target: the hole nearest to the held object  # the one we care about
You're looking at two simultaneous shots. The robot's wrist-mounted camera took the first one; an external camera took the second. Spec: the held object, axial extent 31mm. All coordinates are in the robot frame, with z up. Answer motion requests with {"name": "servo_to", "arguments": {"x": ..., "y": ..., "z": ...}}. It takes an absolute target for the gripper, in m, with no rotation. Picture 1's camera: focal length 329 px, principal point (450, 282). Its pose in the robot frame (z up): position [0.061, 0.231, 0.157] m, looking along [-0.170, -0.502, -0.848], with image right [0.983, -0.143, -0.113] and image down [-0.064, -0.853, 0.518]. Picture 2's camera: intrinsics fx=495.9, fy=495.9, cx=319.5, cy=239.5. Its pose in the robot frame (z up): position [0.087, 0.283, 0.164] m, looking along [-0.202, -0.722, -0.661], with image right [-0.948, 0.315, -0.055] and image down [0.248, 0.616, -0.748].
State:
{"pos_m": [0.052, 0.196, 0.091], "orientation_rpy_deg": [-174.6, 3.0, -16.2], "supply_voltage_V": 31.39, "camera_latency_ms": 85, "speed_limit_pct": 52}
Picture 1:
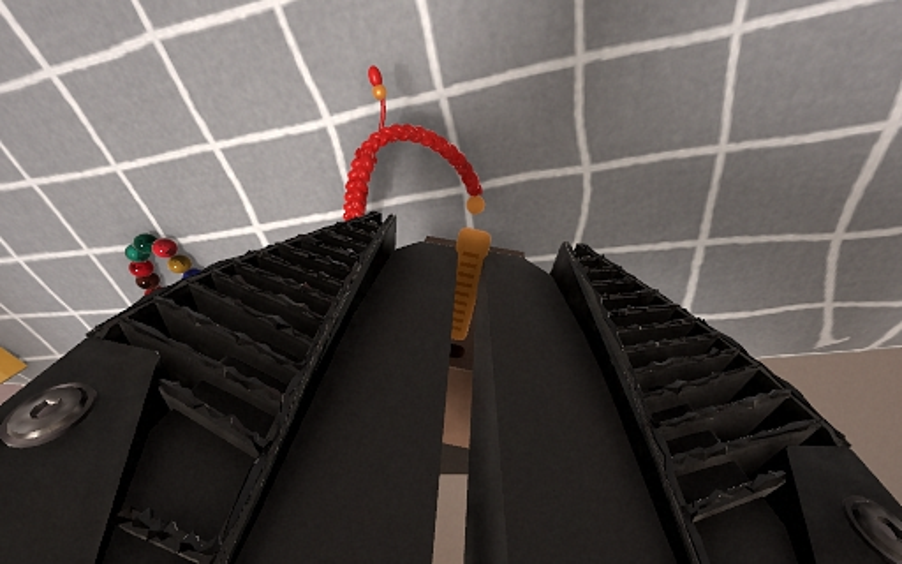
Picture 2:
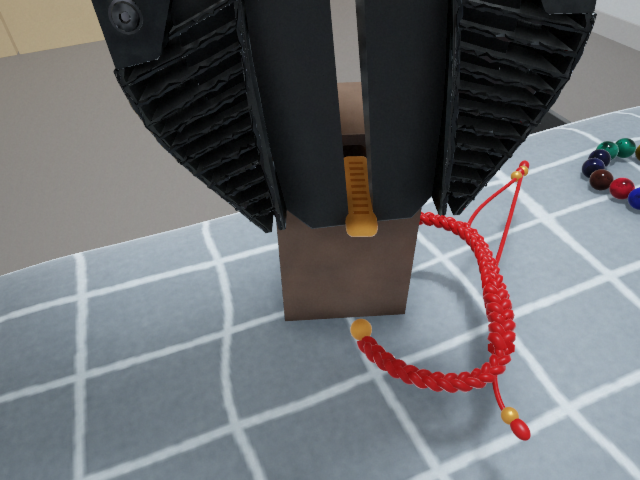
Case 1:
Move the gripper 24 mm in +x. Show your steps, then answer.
Now at [0.052, 0.196, 0.091]
Move by [0.024, 0.000, 0.000]
x: 0.052 + 0.024 = 0.076
y: 0.196 + 0.000 = 0.196
z: 0.091 + 0.000 = 0.091
Answer: {"name": "servo_to", "arguments": {"x": 0.076, "y": 0.196, "z": 0.091}}
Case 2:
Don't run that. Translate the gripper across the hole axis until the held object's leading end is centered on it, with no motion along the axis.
{"name": "servo_to", "arguments": {"x": 0.052, "y": 0.196, "z": 0.089}}
